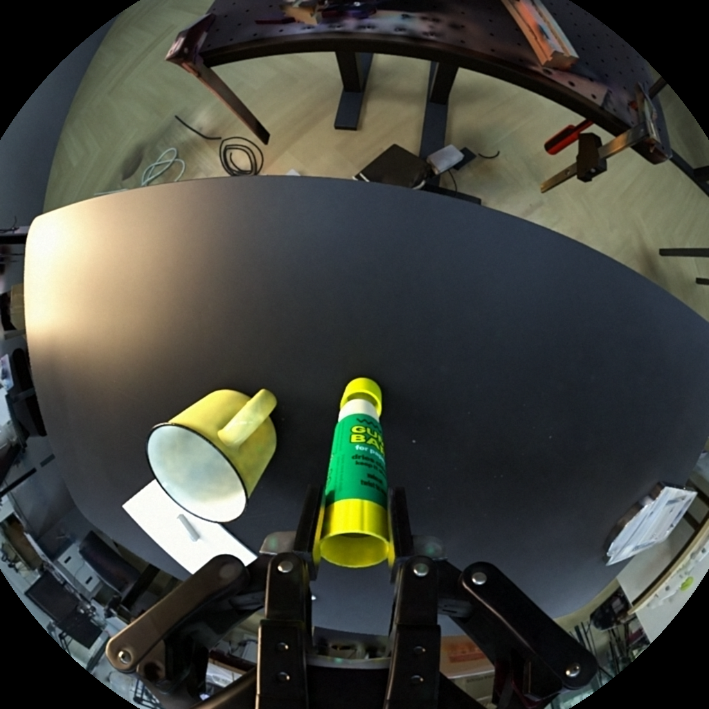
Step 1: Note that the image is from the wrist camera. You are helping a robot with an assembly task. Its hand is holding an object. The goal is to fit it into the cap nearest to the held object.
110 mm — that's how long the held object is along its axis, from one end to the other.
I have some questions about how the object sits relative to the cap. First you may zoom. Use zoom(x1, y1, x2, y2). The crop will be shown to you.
zoom(290, 360, 470, 540)
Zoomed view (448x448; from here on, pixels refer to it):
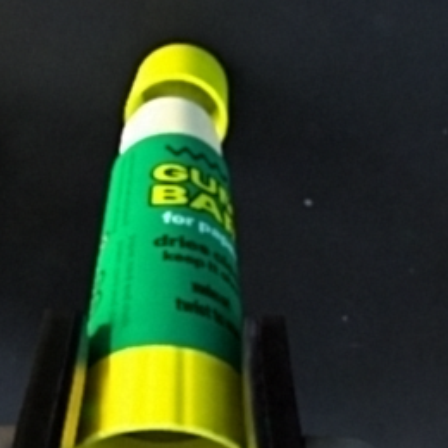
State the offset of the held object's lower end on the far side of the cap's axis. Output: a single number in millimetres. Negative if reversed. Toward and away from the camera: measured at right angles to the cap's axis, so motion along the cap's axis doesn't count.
-1.5
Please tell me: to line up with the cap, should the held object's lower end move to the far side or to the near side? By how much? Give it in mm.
Far side, 1.5 mm
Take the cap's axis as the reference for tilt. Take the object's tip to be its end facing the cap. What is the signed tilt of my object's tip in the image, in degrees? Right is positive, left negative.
-4°
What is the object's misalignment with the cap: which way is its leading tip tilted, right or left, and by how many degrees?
Left, 4 degrees
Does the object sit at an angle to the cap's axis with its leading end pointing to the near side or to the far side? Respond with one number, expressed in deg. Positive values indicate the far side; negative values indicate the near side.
-4
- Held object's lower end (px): (171, 134)
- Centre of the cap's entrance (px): (175, 121)
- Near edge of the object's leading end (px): (178, 96)
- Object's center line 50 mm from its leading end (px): (168, 247)
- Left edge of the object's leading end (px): (128, 128)
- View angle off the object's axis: 31°
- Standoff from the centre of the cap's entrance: 12.5 mm
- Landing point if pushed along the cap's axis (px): (175, 116)
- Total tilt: 6°
